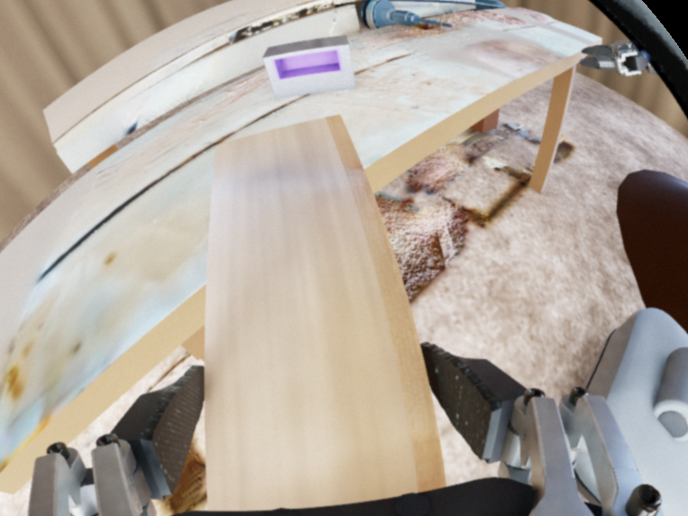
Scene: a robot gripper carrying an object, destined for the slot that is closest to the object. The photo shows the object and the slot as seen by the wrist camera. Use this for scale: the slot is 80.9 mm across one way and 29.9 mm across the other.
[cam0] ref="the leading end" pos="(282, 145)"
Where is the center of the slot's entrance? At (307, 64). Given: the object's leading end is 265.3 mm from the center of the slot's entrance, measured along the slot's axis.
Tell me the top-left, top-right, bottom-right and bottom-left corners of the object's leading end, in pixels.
(215, 145), (340, 114), (346, 150), (231, 177)

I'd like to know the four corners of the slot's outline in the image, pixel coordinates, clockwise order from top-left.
(274, 60), (336, 50), (340, 70), (279, 79)

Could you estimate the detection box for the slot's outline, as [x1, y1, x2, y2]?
[274, 50, 340, 79]

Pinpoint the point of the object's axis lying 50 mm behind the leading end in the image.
(290, 195)

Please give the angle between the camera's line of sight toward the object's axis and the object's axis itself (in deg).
34 deg

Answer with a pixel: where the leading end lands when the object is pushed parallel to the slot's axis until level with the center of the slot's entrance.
(302, 47)

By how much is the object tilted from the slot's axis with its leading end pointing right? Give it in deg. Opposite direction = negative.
-11

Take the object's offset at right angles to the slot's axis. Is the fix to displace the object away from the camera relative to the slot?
Yes

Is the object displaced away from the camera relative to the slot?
No

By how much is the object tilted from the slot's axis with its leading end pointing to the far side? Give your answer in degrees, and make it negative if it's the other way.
-1

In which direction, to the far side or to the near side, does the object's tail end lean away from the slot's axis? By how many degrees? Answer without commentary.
Far side, 1 deg

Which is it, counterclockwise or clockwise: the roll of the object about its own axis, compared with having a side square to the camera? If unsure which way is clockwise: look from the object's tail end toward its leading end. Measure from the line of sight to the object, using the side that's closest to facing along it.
Counterclockwise

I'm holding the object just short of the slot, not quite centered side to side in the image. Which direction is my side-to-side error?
Leftward.

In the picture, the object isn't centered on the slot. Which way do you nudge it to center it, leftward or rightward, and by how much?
Rightward, 10 mm
